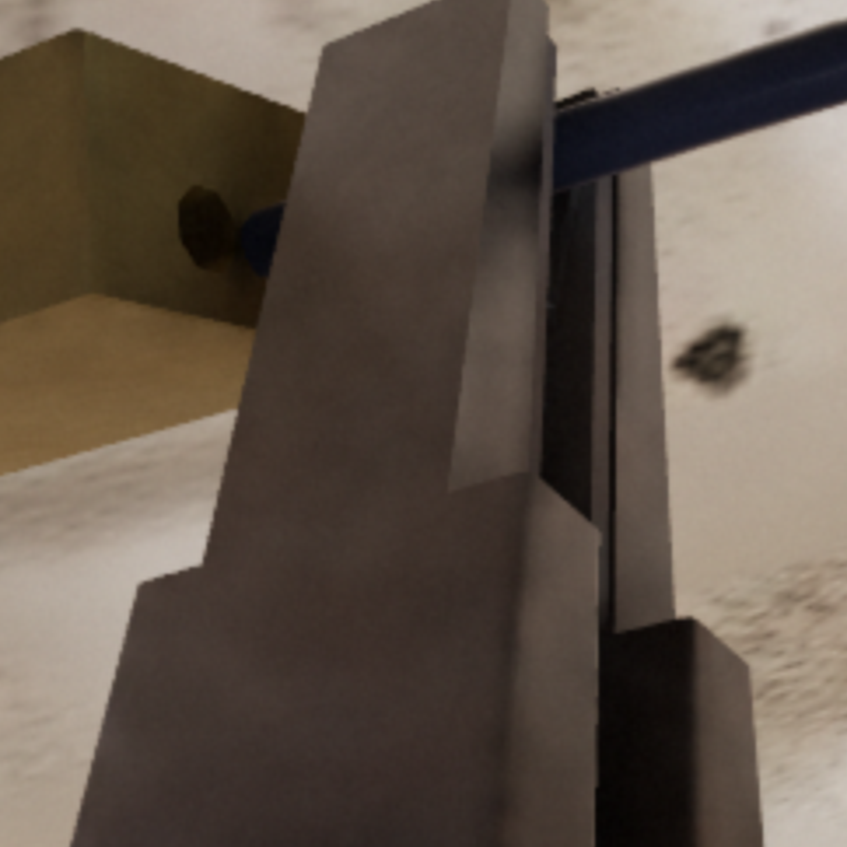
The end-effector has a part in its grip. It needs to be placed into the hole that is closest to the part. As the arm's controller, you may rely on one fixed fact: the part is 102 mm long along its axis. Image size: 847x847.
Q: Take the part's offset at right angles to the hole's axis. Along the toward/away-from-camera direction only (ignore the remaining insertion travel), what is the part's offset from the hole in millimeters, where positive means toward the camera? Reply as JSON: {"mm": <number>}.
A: {"mm": -5}

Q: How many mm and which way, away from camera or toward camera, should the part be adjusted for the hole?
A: 5 mm toward the camera.

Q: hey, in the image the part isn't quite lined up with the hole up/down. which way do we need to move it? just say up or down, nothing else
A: up

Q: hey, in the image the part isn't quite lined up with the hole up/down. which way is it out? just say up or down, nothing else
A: down

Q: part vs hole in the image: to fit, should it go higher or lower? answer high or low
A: high
